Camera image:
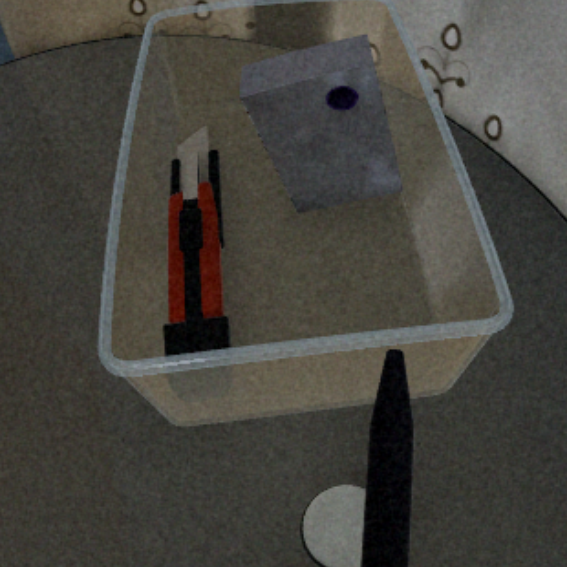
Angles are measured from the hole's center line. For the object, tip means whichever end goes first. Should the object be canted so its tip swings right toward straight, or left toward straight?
Left
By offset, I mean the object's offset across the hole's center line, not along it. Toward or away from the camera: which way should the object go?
Toward the camera
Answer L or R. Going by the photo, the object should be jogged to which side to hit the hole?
L
